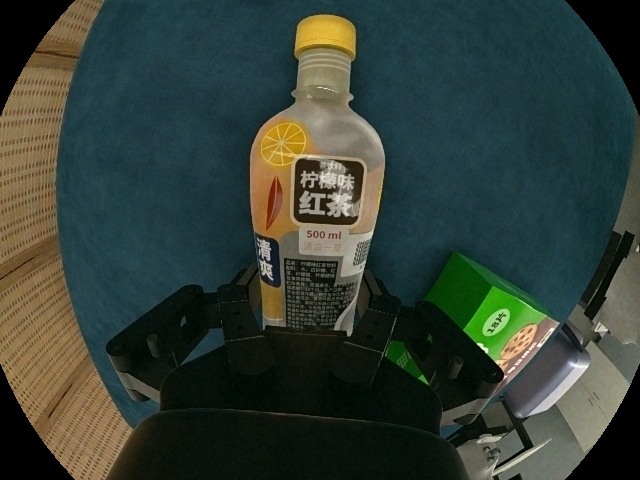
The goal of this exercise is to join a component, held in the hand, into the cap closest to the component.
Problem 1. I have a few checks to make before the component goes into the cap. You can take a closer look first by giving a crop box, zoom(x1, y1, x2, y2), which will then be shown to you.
zoom(210, 30, 430, 250)
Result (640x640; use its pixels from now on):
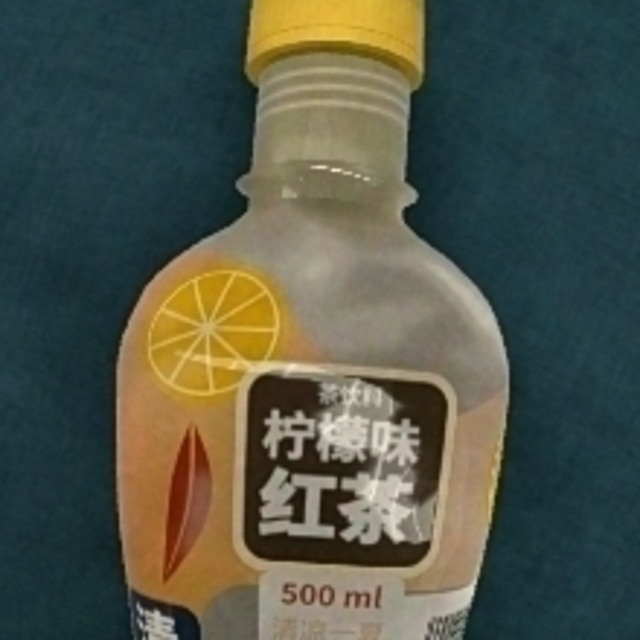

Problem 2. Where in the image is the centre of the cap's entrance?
(333, 76)

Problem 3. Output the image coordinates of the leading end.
(335, 84)

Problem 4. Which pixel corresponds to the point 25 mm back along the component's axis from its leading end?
(325, 213)

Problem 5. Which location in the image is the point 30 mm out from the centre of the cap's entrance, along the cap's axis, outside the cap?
(325, 230)

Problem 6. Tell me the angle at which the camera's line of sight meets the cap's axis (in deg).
66

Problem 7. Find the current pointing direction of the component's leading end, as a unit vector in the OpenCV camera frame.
[0.07, -0.94, -0.34]

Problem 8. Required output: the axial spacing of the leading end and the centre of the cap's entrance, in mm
2.4

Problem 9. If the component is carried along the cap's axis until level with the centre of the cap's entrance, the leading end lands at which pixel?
(335, 73)

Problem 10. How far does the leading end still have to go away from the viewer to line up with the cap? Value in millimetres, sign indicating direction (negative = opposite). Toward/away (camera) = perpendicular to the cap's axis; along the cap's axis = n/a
1.7

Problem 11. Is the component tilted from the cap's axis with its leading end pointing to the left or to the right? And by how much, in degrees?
1° right
